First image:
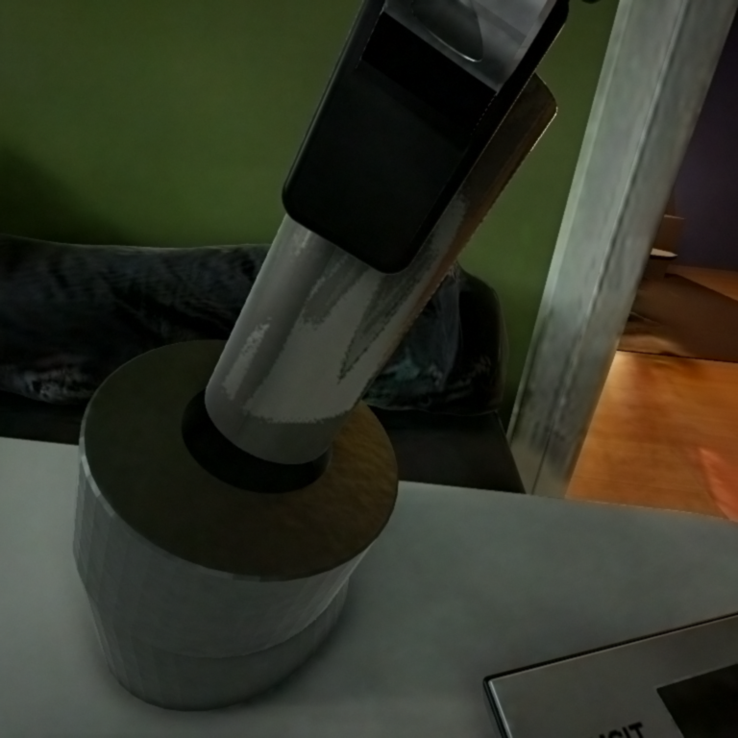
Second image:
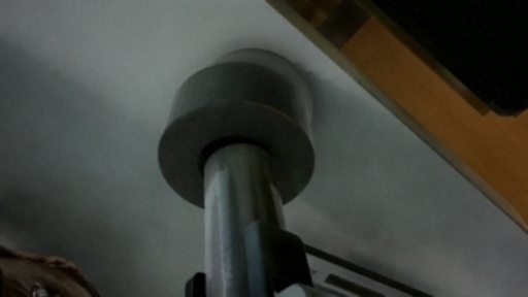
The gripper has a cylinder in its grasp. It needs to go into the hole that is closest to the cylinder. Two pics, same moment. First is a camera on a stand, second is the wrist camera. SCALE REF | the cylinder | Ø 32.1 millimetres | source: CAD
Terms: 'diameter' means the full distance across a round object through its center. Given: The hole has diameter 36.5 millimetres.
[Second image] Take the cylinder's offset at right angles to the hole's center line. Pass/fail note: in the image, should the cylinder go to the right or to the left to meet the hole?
To the left

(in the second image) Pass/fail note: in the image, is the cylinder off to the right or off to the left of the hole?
Off to the right

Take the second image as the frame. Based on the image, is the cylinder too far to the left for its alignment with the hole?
No

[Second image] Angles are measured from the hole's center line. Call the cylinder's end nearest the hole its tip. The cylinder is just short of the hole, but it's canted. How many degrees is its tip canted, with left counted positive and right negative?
+7°

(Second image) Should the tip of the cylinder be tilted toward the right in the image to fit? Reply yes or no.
yes

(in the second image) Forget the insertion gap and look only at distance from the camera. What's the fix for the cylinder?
Move it away from the camera.

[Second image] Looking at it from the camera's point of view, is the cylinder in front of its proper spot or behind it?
front
